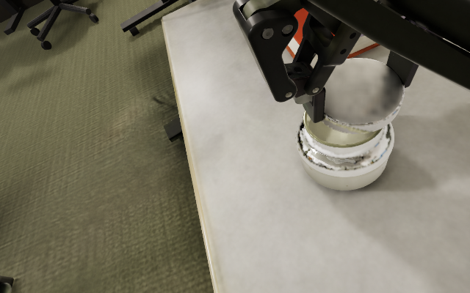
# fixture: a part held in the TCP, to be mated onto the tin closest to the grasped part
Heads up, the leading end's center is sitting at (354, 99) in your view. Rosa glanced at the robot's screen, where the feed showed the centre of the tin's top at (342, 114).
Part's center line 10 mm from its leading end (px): (355, 91)
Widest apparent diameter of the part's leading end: 89 px
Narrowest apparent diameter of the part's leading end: 66 px
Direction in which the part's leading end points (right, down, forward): [0.25, 0.45, 0.85]
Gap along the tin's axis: 6.0 mm
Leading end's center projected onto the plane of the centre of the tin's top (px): (353, 104)
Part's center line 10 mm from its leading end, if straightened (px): (354, 90)
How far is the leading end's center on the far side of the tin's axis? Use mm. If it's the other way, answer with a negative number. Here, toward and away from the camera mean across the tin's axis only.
10.7
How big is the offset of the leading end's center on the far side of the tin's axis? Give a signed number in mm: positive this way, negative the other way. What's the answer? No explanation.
10.7
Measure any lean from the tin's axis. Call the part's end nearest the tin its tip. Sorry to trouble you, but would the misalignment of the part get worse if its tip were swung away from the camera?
Yes
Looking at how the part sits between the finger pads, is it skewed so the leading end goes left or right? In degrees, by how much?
Right, 1 degree
